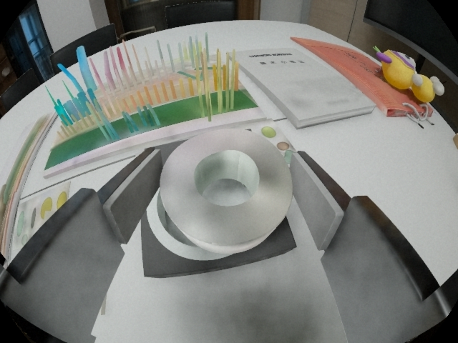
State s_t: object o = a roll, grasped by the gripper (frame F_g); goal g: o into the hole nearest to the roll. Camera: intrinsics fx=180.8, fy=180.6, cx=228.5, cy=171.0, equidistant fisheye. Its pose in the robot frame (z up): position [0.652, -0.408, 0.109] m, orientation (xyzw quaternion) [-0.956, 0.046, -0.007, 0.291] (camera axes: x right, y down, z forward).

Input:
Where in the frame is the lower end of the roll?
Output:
(226, 200)
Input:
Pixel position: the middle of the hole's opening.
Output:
(204, 197)
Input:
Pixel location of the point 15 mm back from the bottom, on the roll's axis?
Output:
(226, 189)
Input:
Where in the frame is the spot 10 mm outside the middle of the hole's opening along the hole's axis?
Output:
(202, 190)
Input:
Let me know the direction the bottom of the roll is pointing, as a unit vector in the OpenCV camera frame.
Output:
[-0.01, 0.55, 0.84]
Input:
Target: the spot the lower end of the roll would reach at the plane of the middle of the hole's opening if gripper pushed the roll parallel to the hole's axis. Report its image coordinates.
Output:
(227, 204)
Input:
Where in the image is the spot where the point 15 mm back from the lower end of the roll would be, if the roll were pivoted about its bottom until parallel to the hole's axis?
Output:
(226, 188)
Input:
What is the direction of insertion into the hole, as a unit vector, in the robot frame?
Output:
[0.00, 0.00, -1.00]
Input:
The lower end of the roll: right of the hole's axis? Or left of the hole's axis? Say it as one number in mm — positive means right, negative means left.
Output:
14
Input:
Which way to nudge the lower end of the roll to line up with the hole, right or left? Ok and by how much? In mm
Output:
14 mm left
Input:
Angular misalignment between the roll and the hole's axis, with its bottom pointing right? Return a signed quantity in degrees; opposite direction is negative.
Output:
-1
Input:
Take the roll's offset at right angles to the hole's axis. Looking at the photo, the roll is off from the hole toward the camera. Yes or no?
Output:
Yes
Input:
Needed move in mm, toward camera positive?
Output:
-8 mm
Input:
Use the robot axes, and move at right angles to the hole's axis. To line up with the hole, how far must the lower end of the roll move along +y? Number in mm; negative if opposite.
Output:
6
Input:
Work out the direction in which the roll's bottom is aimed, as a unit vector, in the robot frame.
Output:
[-0.03, 0.01, -1.00]
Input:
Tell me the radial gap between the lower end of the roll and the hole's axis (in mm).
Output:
16
